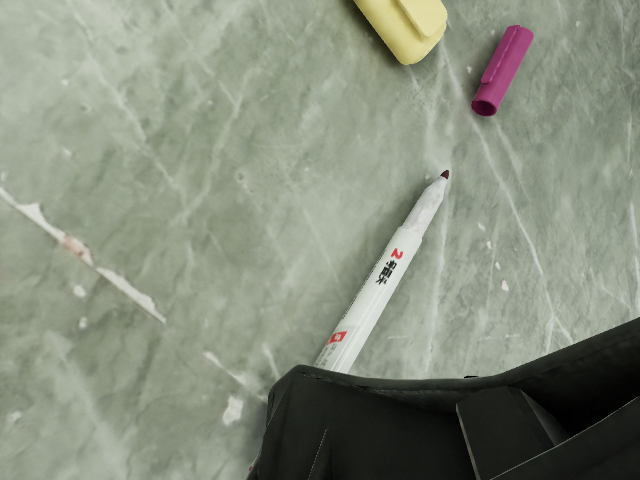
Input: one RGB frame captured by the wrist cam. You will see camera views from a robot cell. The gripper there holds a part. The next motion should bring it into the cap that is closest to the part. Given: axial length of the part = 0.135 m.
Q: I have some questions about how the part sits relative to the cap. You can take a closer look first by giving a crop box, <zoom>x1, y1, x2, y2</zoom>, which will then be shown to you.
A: <zoom>390, 30, 600, 240</zoom>
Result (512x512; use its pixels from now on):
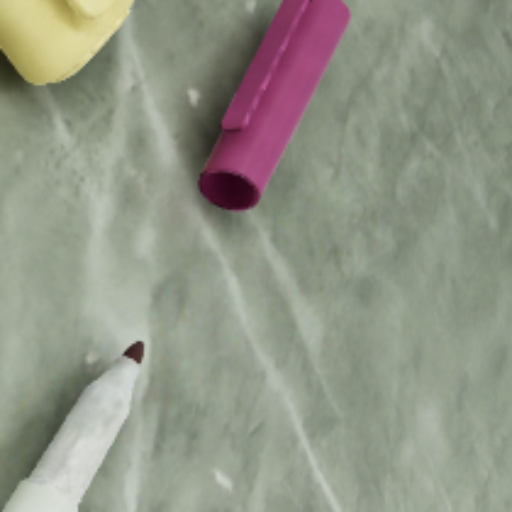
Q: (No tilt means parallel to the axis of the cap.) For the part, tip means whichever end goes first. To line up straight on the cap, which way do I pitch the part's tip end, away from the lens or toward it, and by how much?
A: Toward the lens, 12.5°
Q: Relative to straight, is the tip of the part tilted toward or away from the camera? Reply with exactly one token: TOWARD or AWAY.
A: AWAY
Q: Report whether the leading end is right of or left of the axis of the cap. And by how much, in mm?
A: left, 1.7 mm
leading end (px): [141, 342]
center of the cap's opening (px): [228, 190]
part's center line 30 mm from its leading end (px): [62, 475]
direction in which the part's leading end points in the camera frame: [0.52, -0.75, 0.41]
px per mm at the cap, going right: 6.0
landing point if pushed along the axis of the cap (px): [219, 186]
